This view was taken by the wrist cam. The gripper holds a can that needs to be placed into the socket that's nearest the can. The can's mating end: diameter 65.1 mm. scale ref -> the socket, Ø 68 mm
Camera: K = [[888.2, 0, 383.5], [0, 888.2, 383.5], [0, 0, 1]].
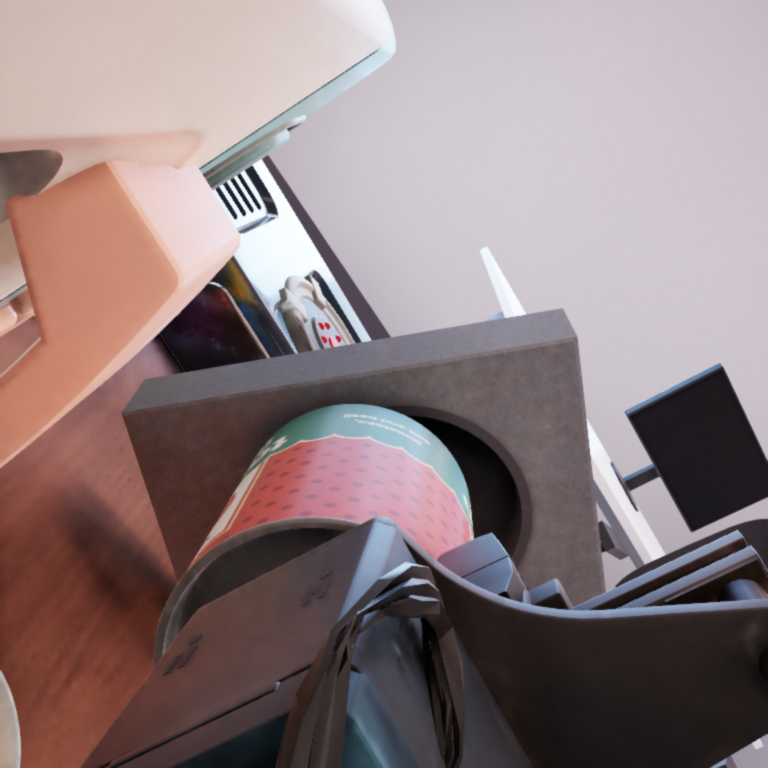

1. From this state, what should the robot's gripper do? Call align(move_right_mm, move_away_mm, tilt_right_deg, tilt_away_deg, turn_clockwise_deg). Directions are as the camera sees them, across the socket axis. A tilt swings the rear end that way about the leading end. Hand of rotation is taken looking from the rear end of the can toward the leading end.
align(14.3, 5.8, 2, 8, 0)

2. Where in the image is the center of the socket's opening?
[405, 520]

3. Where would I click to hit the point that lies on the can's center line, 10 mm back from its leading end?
[352, 527]

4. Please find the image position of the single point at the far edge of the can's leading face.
[350, 617]

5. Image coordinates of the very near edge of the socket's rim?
[411, 415]

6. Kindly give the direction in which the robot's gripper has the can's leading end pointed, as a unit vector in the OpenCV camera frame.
[0.06, -0.25, 0.97]

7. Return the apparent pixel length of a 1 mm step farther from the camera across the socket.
2.9

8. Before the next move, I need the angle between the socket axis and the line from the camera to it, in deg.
32°

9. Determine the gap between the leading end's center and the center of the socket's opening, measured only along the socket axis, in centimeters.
0.69 cm

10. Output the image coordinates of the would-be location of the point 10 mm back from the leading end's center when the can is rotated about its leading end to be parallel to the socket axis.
[353, 532]

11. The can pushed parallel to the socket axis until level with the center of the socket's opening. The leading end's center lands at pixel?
[356, 501]

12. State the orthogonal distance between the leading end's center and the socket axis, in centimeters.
1.55 cm
